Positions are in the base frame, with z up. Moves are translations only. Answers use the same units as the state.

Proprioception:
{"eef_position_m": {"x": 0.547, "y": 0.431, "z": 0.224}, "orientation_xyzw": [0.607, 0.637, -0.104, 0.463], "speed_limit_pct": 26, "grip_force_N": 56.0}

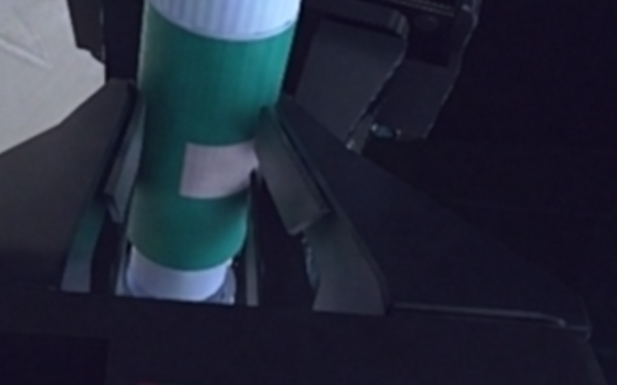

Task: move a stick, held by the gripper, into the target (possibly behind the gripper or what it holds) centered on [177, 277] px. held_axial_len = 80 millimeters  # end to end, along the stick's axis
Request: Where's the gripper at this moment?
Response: {"x": 0.547, "y": 0.431, "z": 0.224}
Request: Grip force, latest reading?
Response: 56.0 N
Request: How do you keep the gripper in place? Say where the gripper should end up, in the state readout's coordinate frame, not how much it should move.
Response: {"x": 0.547, "y": 0.431, "z": 0.224}
